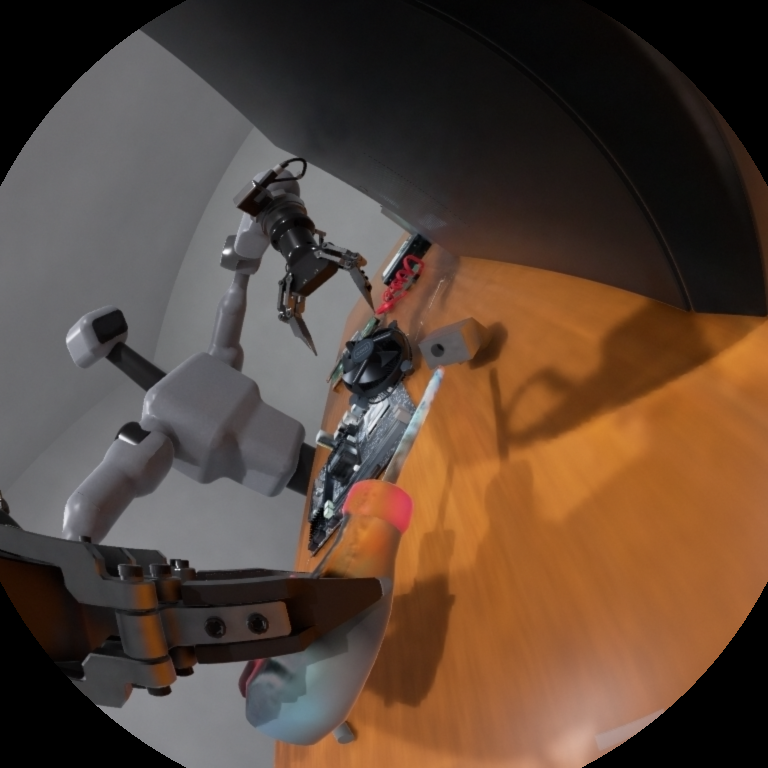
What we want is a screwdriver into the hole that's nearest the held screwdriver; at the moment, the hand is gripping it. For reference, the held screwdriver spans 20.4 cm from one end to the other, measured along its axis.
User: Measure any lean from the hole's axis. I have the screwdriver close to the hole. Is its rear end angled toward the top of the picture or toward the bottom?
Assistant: Bottom

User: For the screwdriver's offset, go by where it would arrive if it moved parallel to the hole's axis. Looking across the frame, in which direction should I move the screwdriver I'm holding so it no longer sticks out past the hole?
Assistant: To the left.

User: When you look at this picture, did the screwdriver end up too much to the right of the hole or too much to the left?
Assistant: right

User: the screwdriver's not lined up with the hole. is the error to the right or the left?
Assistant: to the right

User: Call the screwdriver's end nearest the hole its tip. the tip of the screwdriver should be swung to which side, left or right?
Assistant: right

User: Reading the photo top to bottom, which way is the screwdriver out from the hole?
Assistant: Toward the bottom

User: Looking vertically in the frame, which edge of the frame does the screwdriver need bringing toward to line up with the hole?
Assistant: The top edge

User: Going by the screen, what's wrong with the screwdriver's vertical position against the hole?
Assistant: It's low
